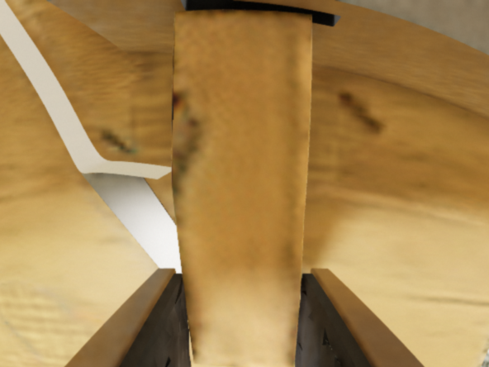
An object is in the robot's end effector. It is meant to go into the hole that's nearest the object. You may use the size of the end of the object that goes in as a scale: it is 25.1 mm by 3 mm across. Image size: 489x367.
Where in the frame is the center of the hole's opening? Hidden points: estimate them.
(260, 9)
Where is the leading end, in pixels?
(243, 10)
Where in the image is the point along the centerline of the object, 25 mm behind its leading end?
(244, 134)
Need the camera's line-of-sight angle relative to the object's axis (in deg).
67
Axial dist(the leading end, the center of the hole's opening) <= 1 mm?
Yes
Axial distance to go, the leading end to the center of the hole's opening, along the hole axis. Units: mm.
1 mm
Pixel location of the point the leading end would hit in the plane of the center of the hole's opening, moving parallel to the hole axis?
(243, 6)
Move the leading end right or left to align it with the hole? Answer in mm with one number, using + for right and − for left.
3
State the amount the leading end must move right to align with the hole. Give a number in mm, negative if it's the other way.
3
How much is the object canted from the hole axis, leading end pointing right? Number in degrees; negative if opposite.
-5
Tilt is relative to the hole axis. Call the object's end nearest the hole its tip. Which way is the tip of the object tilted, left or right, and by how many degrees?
Left, 5 degrees
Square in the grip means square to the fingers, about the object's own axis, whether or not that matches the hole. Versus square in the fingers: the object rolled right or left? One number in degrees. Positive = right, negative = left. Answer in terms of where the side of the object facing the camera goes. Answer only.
0
